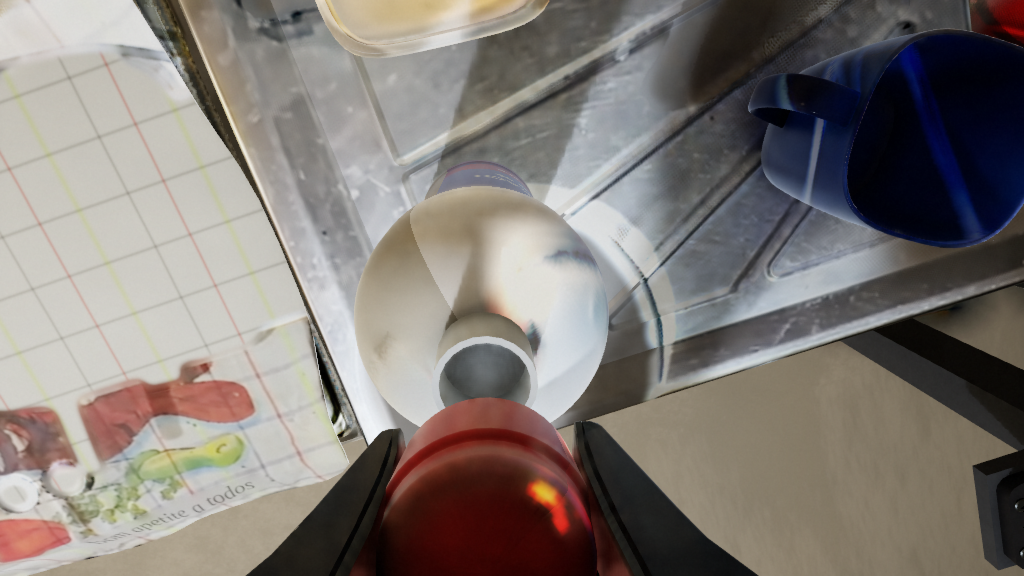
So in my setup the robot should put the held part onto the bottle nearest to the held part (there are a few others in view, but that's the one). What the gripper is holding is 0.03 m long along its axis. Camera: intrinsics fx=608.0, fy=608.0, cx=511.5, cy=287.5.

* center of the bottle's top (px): [485, 386]
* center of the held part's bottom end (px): [487, 483]
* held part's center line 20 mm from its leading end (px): [487, 535]
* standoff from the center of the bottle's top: 33 mm
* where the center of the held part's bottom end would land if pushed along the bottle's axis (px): [484, 393]
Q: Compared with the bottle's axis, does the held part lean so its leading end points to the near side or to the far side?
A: far side
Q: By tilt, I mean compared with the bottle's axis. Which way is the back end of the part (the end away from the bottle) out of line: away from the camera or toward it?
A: Toward it
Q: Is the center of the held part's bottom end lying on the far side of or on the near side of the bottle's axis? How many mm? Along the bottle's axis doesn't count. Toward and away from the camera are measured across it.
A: far side, 2 mm
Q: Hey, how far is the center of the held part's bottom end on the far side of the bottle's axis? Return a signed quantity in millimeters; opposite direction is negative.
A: 2
